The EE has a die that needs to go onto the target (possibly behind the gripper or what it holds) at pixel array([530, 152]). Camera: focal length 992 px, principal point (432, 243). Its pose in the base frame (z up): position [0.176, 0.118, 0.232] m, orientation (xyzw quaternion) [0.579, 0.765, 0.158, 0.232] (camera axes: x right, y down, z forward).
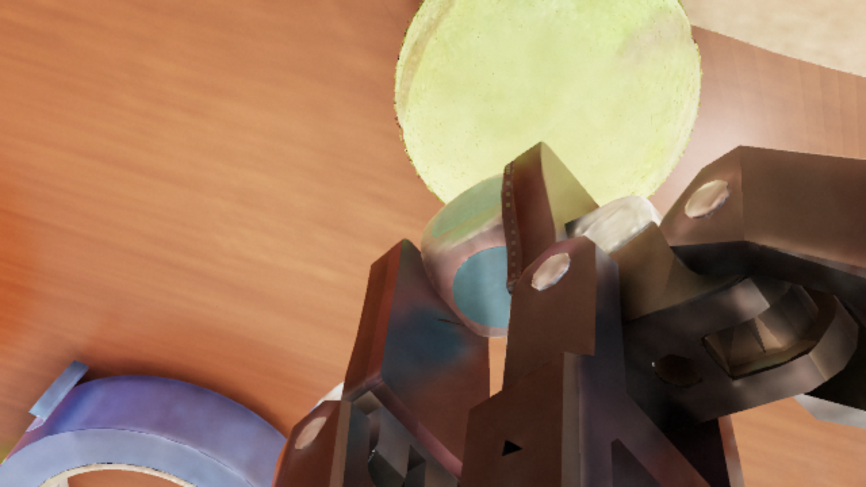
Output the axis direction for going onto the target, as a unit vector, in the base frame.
[0.00, 0.00, -1.00]

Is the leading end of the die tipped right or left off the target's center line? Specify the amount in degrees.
4° left

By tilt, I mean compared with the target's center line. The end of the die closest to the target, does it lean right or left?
It leans left.

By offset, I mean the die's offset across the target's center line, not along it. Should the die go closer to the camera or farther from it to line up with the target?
Closer

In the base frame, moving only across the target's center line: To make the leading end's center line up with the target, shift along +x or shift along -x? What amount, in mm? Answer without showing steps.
2.2 mm -x

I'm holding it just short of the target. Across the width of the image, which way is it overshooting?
To the left.

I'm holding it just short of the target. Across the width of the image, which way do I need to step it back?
To the right.

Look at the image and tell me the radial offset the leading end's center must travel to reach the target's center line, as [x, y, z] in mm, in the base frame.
[-2.2, 1.3, 0.0]

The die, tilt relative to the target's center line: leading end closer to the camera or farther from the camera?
farther

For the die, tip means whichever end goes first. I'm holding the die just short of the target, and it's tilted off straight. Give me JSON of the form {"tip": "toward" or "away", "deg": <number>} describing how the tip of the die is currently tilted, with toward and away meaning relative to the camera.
{"tip": "away", "deg": 5}
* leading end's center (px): (506, 223)
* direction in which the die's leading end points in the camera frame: [0.10, -0.45, 0.89]
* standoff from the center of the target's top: 23.9 mm
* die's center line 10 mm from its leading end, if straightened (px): (499, 254)
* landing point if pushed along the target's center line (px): (520, 160)
